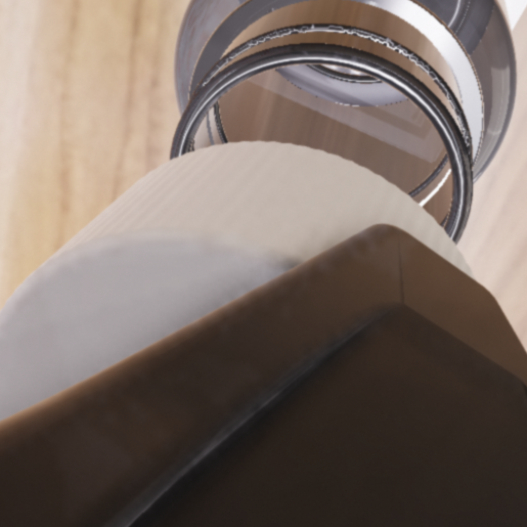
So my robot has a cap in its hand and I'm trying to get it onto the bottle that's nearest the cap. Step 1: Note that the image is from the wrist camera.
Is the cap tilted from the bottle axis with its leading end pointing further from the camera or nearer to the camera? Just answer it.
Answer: Further
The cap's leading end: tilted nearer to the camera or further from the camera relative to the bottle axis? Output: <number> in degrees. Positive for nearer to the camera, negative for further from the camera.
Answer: -6
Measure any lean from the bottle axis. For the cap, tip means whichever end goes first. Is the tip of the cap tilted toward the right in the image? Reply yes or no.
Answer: yes
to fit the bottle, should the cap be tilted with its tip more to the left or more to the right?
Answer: left
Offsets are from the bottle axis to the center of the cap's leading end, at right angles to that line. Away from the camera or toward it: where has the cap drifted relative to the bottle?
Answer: Away from it
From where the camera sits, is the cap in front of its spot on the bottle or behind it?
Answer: behind
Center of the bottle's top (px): x=316, y=192
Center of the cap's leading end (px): x=277, y=341
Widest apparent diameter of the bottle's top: 310 px
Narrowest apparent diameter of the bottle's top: 268 px
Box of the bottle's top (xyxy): [166, 46, 473, 316]
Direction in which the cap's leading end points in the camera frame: [0.28, -0.36, 0.89]
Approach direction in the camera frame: [0.15, -0.48, 0.86]
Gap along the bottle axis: 23 mm
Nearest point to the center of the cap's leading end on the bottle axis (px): x=286, y=320
